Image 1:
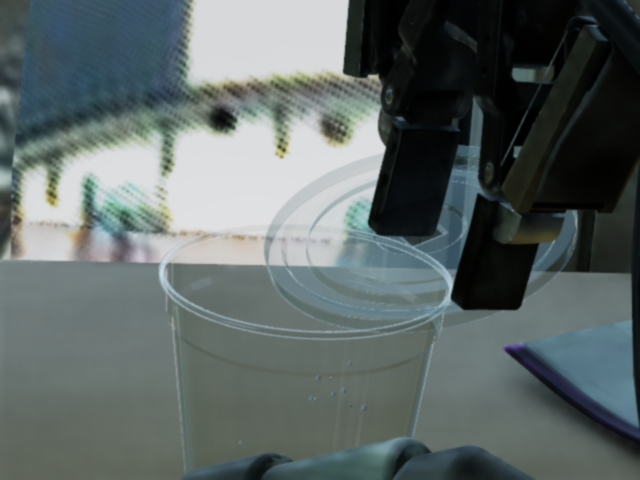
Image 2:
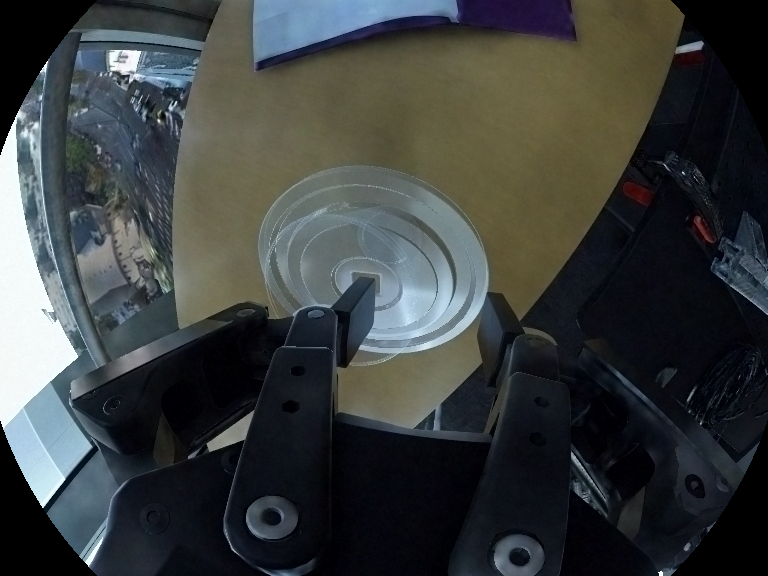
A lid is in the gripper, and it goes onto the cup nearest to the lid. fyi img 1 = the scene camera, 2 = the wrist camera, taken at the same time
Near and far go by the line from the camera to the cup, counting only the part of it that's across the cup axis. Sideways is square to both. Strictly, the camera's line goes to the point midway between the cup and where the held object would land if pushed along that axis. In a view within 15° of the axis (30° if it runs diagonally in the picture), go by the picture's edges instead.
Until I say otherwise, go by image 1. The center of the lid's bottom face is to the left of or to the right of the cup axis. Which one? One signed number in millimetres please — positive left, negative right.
-35.5

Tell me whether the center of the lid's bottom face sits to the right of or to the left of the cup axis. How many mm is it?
Right, 35.5 mm

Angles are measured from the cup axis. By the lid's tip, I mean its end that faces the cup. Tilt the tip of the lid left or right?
Left

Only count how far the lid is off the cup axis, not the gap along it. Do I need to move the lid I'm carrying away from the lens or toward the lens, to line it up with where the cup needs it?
I need to move it away from the lens.

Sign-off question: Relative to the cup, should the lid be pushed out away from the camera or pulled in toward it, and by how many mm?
Out away from the camera, 9.5 mm

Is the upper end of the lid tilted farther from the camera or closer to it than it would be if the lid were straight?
closer

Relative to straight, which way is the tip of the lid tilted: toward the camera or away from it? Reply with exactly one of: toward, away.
away
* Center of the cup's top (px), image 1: (306, 275)
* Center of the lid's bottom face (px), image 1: (421, 241)
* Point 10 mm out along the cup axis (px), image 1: (308, 246)
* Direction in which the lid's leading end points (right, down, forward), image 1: [0.14, 0.83, 0.54]
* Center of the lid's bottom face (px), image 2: (368, 278)
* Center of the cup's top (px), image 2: (333, 300)
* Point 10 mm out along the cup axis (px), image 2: (326, 309)
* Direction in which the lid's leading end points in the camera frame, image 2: [0.18, -0.68, 0.71]
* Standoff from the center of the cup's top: 18.0 mm
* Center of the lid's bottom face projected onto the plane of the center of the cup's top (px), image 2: (380, 262)
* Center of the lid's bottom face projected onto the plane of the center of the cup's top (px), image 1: (417, 294)

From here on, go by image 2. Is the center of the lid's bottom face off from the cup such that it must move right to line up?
No

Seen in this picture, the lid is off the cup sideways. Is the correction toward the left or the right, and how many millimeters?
Toward the left, 6.1 mm
